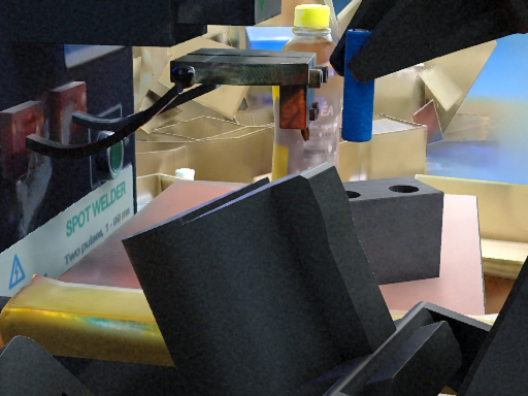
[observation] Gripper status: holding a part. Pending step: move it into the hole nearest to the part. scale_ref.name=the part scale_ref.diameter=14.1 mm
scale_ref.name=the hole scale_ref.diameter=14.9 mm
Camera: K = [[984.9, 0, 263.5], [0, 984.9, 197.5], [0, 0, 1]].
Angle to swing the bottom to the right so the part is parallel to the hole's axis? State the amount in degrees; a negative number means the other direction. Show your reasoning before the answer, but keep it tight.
Bottom at [356, 139]
50 mm back along its center line: [361, 30]
If it were straight, that would be at [359, 30]
The difference has a component of 2.2 px to the right
At about 2.23 px/mm, that's 2.2 / 2.23 = 1.0 mm
Its top leans asin(1.0 / 50) = 1° that way, so its bottom points to the left
Answer: 1
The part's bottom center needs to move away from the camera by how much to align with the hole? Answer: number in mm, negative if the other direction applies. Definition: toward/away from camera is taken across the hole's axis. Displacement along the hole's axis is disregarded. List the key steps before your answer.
Bottom at [356, 139], hole at [344, 194]
Gap along the axis ≈ 28.6 mm
Pushed straight in, it lands at [354, 198]
Its miss has a component of 4.0 px nearer to the camera
Scale that way ≈ 0.55 px/mm
Offset = 4.0 / 0.55 = 7.3 mm
Answer: 7.3
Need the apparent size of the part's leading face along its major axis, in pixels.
31
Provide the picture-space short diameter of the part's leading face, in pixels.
6
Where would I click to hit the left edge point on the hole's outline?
[329, 194]
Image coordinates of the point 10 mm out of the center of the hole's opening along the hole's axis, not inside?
[345, 174]
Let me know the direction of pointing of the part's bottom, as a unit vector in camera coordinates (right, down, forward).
[-0.03, 0.96, 0.26]
